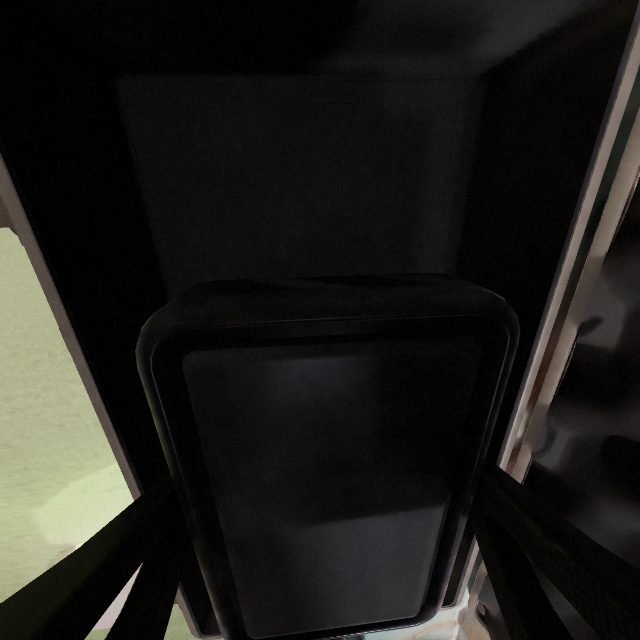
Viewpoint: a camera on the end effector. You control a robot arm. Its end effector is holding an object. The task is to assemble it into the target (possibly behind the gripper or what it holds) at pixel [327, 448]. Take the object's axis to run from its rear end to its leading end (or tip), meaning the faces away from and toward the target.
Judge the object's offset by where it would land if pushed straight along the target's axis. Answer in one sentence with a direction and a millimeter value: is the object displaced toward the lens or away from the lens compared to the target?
It is displaced 7.7 mm away from the lens.
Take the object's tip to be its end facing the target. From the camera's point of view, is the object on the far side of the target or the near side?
The far side
